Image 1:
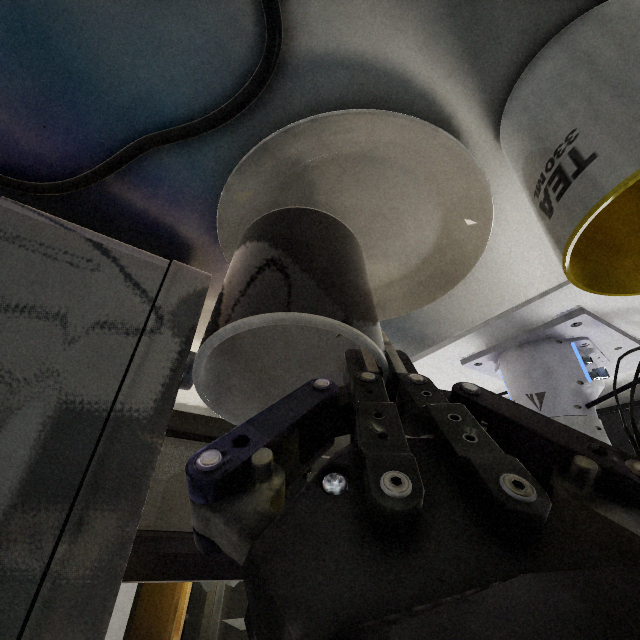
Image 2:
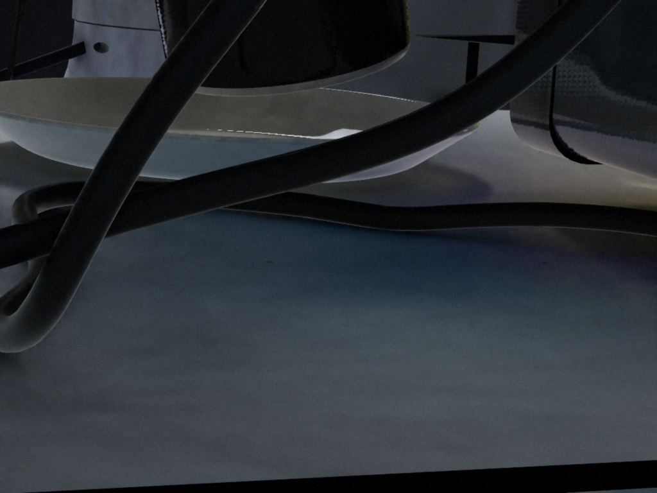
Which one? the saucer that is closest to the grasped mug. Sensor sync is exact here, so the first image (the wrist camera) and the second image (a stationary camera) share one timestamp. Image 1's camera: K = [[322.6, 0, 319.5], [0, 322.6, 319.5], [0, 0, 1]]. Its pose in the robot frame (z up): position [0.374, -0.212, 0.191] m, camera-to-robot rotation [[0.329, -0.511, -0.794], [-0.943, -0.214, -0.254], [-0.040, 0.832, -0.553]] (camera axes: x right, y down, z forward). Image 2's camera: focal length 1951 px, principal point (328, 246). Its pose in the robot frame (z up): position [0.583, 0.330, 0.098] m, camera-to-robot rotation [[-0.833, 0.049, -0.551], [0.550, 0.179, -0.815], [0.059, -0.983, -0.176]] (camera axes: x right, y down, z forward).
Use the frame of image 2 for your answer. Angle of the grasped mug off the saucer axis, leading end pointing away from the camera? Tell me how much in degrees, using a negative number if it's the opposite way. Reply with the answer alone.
9.5
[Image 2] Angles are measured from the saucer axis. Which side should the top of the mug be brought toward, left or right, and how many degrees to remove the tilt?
Right, 11.1°
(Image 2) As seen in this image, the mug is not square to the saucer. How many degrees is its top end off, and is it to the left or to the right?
11.1 degrees, to the left
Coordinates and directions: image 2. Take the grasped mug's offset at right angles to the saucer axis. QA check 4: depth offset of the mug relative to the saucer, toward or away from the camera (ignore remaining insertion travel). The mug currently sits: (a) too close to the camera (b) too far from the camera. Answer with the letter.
a
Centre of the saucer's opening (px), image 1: (350, 253)
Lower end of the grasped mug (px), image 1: (300, 266)
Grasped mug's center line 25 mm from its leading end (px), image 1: (299, 288)
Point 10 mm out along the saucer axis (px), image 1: (350, 263)
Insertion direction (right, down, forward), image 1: [0.04, -0.83, 0.55]
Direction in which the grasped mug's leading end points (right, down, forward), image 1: [-0.01, -0.67, 0.74]
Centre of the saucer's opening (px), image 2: (221, 104)
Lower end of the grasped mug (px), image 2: (289, 62)
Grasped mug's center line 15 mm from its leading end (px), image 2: (283, 20)
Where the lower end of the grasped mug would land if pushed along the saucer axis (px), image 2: (286, 116)
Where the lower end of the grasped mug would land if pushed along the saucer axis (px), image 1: (302, 246)
